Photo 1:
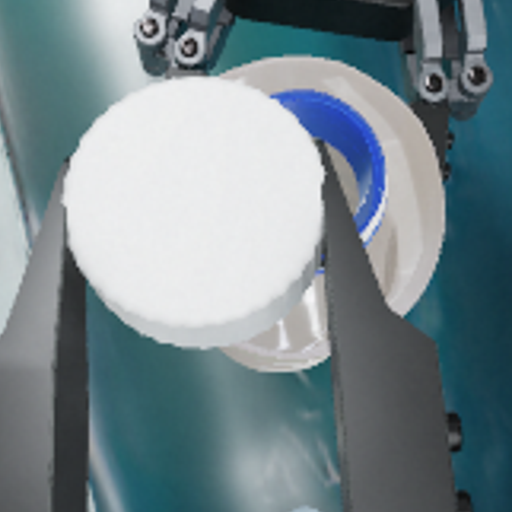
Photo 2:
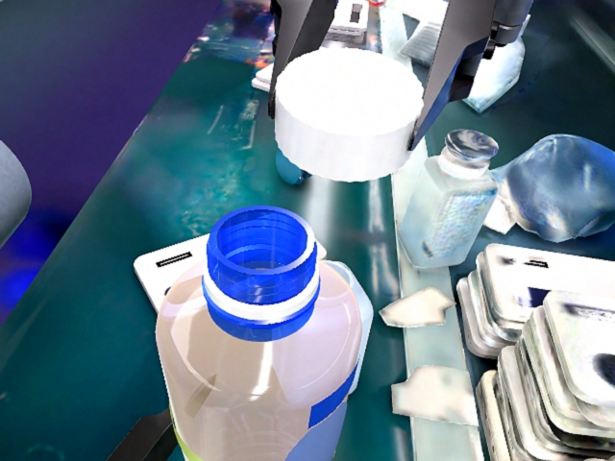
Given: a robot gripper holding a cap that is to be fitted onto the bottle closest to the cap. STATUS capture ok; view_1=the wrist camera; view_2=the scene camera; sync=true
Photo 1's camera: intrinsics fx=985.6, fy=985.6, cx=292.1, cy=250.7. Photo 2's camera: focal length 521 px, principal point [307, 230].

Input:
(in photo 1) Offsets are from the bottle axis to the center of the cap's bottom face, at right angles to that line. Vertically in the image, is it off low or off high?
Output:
Low

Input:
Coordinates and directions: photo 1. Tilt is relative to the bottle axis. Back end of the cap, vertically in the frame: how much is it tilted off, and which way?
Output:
8°, up

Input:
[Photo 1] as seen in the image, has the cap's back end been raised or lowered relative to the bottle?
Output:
it's been raised.

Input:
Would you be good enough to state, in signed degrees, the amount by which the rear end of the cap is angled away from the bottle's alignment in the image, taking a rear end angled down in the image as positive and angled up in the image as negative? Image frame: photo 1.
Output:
-8°

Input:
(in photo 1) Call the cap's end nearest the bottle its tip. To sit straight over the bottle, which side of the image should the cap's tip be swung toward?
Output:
Left

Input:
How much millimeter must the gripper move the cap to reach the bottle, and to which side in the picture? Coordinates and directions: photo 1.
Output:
15.9 mm to the right
